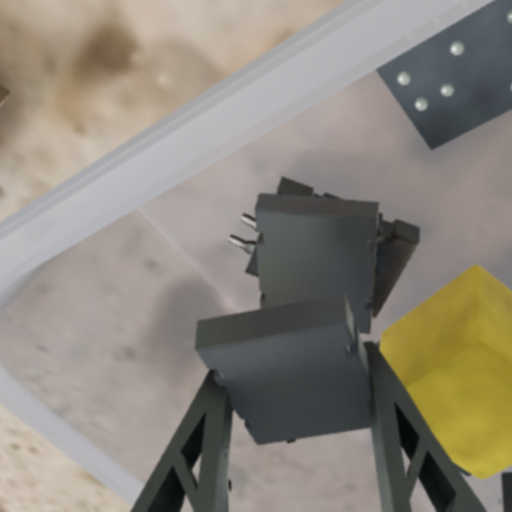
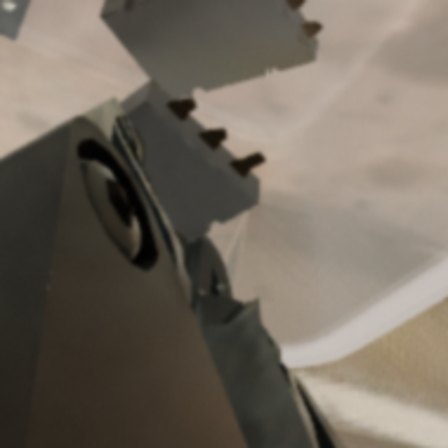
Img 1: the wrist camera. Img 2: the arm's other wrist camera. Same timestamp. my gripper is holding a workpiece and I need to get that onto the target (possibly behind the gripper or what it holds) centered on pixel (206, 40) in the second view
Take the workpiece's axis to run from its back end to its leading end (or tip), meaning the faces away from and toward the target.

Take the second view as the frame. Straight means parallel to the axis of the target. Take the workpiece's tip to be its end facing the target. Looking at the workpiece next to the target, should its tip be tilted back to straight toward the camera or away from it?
Its tip should be tilted back toward the camera.
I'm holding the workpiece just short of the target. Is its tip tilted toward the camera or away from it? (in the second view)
Away from the camera.
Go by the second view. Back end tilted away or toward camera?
toward
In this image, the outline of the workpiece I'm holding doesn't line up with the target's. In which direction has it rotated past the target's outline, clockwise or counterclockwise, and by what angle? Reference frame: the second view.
Counterclockwise, 14°.
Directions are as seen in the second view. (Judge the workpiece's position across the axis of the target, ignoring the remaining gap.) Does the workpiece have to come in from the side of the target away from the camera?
Yes
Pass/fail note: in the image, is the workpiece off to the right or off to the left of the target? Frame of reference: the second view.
Off to the left
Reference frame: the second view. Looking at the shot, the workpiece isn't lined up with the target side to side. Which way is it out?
Left
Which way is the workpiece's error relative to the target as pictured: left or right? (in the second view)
Left
